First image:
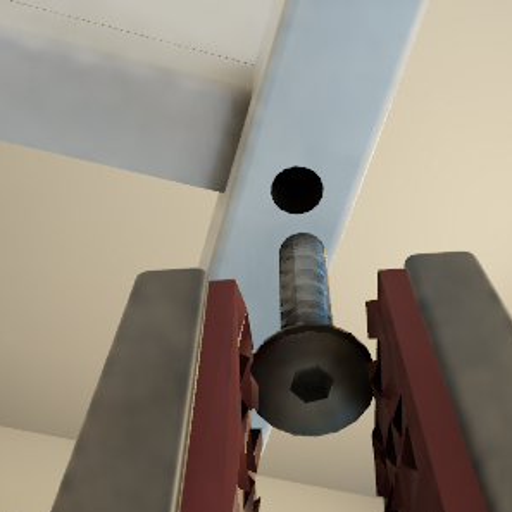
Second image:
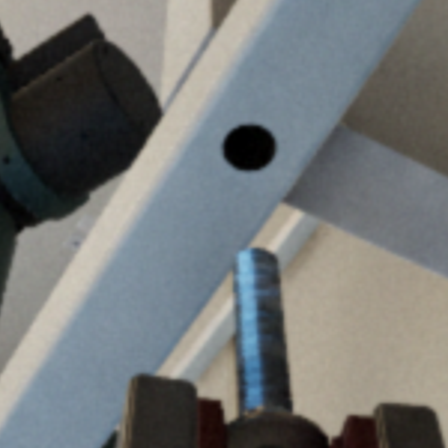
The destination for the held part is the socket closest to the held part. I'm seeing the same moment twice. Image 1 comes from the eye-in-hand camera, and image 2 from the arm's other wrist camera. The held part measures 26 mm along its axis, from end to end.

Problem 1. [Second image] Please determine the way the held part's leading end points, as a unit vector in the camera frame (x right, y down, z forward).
[-0.06, -0.46, 0.89]
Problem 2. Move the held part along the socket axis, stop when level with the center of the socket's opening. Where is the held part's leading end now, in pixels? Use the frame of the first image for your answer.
[293, 170]
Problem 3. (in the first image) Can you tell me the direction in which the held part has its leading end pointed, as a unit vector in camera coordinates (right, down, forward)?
[-0.03, -0.48, 0.88]
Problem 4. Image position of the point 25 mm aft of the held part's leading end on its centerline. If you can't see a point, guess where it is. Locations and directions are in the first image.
[311, 379]
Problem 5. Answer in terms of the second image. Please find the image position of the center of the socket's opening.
[249, 147]
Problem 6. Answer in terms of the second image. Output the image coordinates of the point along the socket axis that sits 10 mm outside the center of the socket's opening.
[253, 191]
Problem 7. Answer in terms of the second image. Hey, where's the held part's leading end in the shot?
[255, 261]
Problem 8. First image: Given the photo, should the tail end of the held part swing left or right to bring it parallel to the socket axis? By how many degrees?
right, 1°
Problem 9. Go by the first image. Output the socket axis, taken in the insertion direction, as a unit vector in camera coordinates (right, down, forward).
[-0.05, -0.56, 0.82]
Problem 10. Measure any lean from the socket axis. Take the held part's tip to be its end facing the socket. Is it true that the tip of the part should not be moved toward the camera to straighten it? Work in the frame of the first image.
No
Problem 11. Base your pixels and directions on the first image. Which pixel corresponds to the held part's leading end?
[302, 251]
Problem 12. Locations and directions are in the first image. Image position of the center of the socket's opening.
[297, 190]
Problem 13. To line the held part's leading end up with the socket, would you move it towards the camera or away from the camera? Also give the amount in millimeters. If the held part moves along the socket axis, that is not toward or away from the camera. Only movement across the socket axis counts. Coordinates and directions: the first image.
away, 2.7 mm
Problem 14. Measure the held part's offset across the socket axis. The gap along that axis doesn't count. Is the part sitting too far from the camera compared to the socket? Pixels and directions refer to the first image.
No
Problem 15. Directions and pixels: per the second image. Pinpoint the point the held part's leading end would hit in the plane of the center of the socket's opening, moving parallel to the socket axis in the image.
[247, 167]
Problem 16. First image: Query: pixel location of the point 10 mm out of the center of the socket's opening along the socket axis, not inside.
[301, 229]
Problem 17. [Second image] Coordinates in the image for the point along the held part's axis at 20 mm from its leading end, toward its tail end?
[265, 407]
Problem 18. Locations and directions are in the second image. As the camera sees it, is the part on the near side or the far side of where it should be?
the far side
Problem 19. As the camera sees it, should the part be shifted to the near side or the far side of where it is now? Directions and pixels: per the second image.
the near side
